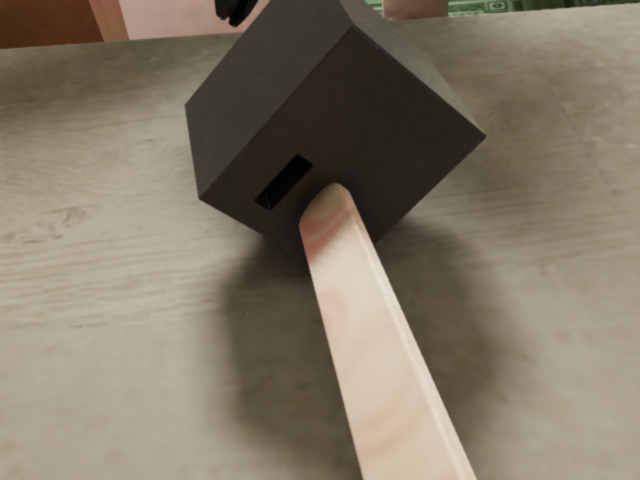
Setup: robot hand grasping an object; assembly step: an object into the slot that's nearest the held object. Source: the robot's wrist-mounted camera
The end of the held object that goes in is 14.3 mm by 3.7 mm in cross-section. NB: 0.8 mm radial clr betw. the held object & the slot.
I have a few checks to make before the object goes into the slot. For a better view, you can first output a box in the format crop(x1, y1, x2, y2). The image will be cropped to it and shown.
crop(230, 90, 480, 340)
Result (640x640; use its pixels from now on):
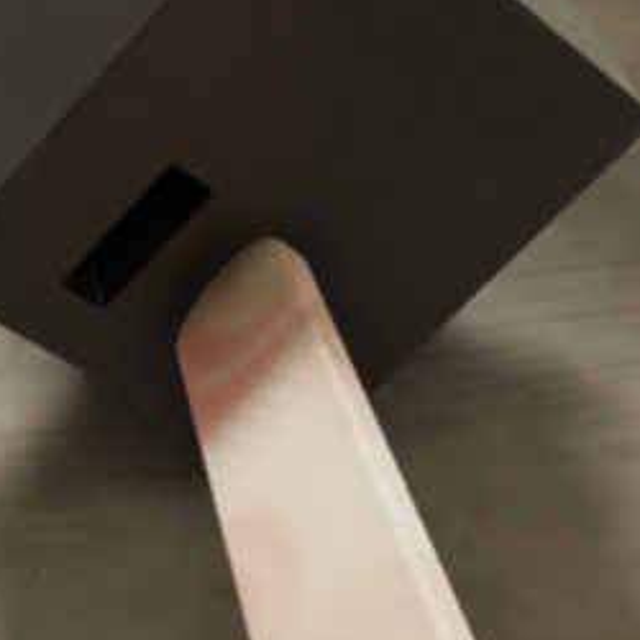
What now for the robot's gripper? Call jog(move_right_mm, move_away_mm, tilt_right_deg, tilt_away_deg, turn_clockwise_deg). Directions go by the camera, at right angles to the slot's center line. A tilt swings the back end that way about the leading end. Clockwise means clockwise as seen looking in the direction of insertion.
jog(-7.1, -7.0, 1, 14, -2)
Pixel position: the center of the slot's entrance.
[136, 238]
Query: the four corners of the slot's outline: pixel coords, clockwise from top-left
[171, 162], [215, 191], [103, 310], [59, 284]
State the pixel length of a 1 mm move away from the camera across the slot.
8.9
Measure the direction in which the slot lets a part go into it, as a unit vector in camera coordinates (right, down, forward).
[-0.21, -0.62, 0.76]
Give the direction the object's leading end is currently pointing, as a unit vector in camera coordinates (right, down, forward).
[-0.13, -0.44, 0.89]
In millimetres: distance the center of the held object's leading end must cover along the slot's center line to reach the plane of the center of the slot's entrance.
2 mm
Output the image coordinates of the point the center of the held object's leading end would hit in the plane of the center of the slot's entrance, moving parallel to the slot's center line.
[228, 272]
